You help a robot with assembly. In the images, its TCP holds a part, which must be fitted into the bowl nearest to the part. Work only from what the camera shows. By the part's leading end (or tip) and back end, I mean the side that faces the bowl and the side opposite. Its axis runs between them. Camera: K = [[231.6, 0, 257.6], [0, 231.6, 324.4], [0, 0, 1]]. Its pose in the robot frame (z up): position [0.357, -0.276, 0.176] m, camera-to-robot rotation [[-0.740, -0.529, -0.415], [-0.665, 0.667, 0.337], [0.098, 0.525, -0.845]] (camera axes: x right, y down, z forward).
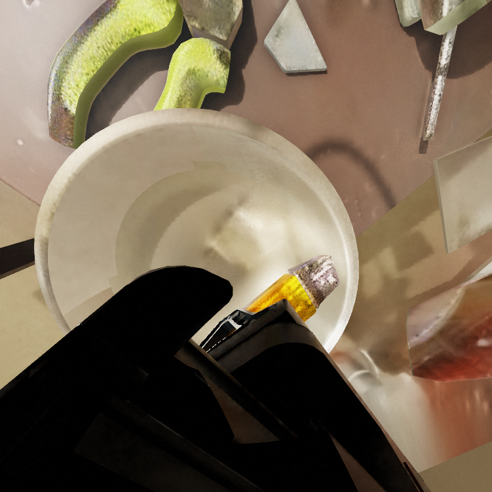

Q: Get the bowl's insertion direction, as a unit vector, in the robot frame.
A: [0.00, 0.00, -1.00]
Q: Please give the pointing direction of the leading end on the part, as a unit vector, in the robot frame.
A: [-0.08, 0.25, -0.97]
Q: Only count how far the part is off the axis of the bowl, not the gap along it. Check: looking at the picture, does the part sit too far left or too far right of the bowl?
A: Too far right
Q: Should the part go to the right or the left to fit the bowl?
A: It should go to the left.
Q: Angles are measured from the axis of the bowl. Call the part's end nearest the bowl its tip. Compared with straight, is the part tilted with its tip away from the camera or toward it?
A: It's tilted with its tip away from the camera.
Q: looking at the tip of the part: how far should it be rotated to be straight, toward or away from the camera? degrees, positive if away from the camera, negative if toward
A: -14°
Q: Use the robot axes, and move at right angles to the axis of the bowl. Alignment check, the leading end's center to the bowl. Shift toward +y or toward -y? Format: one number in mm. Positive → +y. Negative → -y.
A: 20.3
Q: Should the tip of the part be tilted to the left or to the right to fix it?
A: The tip should be tilted to the right.
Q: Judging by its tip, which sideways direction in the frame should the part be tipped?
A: Right
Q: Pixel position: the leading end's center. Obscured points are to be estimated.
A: (267, 315)
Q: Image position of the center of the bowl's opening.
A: (213, 307)
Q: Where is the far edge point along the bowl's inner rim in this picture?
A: (225, 401)
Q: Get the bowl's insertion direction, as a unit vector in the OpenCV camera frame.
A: [-0.10, -0.53, 0.85]
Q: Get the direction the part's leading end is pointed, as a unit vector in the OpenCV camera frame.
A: [-0.20, -0.30, 0.93]
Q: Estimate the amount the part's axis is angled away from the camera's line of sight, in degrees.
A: 21
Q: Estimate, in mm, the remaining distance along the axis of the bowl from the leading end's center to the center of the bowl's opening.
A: 12.4 mm
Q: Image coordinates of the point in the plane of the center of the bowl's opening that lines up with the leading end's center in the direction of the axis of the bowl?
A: (264, 304)
